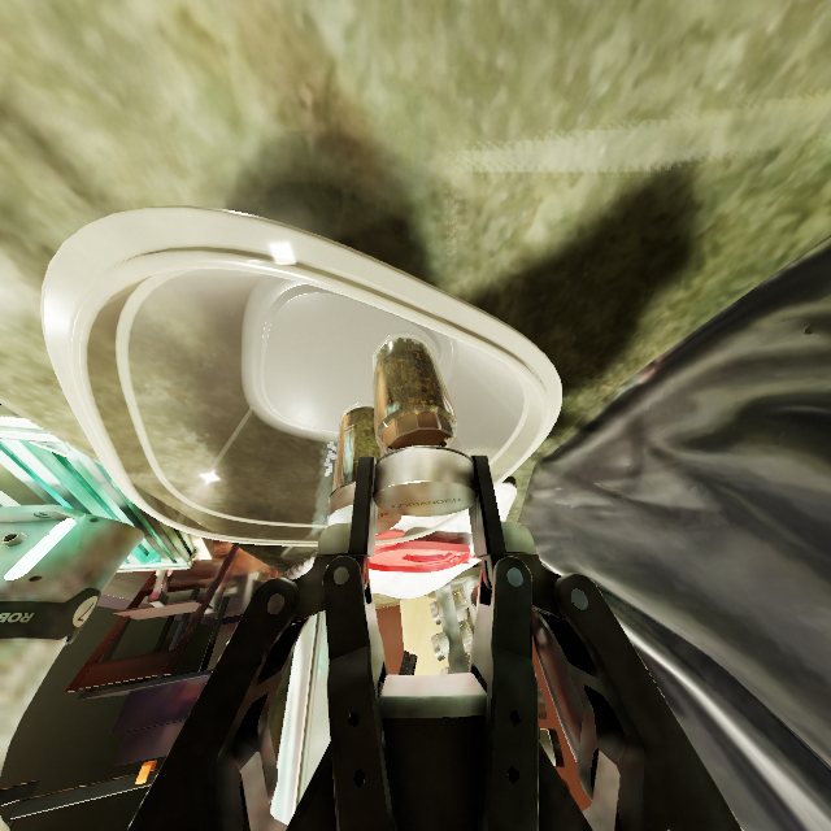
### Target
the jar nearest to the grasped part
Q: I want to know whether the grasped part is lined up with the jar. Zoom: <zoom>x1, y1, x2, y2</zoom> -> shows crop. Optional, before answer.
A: <zoom>340, 380, 480, 520</zoom>
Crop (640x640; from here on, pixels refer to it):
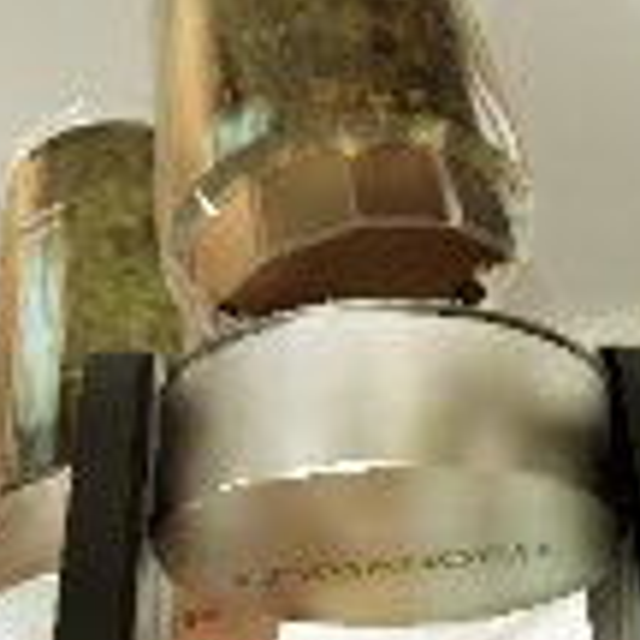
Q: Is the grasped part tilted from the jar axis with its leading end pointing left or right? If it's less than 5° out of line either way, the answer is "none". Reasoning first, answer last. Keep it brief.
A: Leading end at (384, 413)
10 mm back along its center line: (388, 513)
If it were straight, that would be at (402, 506)
The difference has a component of 14.9 px left
At about 10.82 px/mm, that's 14.9 / 10.82 = 1.4 mm
Its rear end leans asin(1.4 / 10) = 8° that way, so its leading end points right
Answer: Right
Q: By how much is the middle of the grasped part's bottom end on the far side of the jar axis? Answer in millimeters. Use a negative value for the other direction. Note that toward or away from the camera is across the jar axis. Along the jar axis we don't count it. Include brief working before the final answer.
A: Leading end at (384, 413), jar at (370, 345)
Gap along the axis ≈ 6.6 mm
Pushed straight on, it lands at (373, 357)
Its miss has a component of 12.3 px away from the camera
Scale that way ≈ 5.83 px/mm
Offset = 12.3 / 5.83 = 2.1 mm
Answer: 2.1
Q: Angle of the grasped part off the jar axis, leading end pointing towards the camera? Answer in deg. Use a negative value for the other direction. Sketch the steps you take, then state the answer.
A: If it were straight, the grasped part would be seen about 58° from end-on
It's seen about 65° from end-on
Its rear end leans 65 - 58 = 7° away from the camera, so its leading end points towards the camera
Answer: 7
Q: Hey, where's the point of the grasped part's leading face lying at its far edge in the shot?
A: (404, 498)
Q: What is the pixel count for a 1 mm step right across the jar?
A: 9.9
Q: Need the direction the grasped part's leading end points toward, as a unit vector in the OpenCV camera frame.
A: [-0.02, -0.80, 0.61]
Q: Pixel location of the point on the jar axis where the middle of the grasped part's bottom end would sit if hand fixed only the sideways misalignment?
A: (381, 401)
